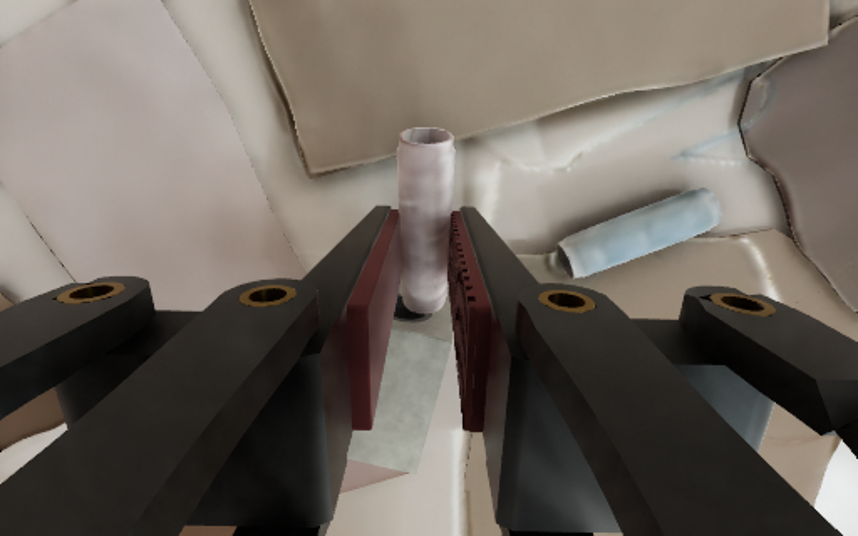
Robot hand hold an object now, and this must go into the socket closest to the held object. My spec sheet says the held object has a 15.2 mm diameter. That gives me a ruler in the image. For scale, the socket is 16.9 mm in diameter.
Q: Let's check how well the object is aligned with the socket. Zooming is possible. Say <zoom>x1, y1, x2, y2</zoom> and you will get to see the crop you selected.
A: <zoom>320, 120, 540, 340</zoom>
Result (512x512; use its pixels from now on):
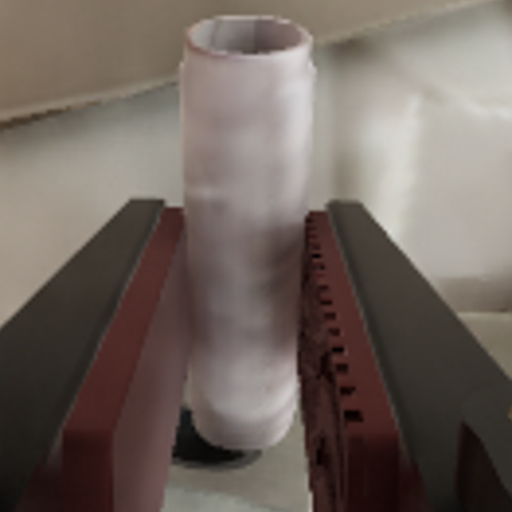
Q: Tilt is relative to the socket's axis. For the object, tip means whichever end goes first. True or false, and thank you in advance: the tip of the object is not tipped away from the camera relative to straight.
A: False
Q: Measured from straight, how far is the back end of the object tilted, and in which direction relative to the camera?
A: 16°, toward the camera
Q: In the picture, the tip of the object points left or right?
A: right
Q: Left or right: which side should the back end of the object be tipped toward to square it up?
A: Right
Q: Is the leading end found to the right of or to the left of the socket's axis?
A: right
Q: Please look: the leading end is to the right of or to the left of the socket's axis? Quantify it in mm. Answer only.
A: 7 mm right
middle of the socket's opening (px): (191, 434)
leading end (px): (242, 418)
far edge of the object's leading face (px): (246, 388)
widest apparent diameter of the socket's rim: 119 px
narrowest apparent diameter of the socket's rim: 51 px
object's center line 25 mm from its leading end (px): (244, 267)
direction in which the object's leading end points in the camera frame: [-0.02, 0.81, 0.58]
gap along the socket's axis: 4 mm
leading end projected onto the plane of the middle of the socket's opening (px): (237, 443)
